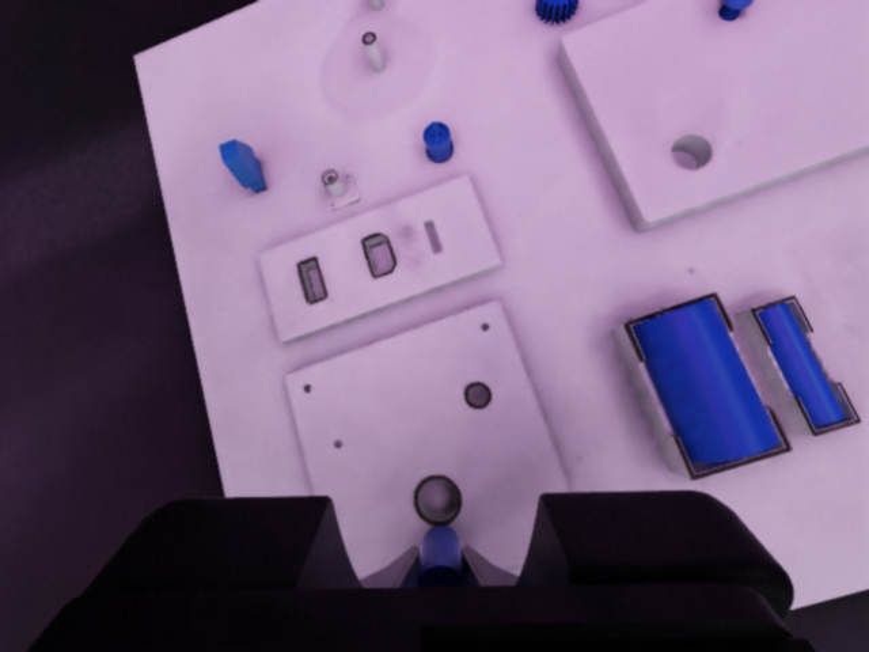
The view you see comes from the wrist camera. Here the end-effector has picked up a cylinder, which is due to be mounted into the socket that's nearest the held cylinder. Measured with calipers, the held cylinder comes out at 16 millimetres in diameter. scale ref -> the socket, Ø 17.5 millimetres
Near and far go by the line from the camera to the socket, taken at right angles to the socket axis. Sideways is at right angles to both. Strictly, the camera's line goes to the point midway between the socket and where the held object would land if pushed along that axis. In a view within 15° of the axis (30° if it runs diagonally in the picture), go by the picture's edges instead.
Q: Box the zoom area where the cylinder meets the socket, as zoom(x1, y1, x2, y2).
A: zoom(330, 432, 550, 652)
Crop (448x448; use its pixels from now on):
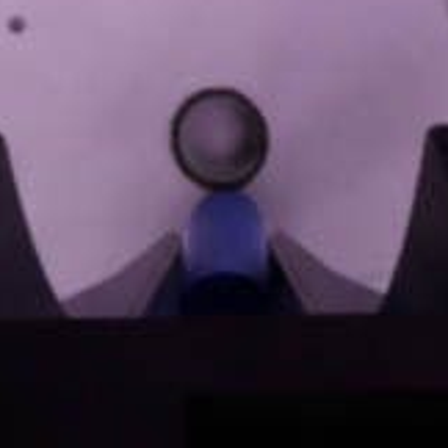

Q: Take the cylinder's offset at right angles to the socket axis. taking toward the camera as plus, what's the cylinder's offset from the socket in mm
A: -14 mm

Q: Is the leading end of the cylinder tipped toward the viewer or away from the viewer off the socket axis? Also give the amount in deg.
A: Away, 6°

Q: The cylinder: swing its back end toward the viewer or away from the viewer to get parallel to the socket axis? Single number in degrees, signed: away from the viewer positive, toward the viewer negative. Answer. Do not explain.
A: 6

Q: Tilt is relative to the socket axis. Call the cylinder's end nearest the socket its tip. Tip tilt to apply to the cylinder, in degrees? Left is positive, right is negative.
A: -5°

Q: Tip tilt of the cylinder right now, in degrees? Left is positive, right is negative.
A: +5°

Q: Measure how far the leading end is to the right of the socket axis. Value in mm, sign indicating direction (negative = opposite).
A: 8
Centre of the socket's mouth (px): [219, 139]
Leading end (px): [226, 230]
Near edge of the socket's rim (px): [235, 100]
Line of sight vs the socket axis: 16°
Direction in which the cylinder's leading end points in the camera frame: [0.01, 0.21, 0.98]
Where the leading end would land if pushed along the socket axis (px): [228, 221]
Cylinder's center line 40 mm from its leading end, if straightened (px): [195, 321]
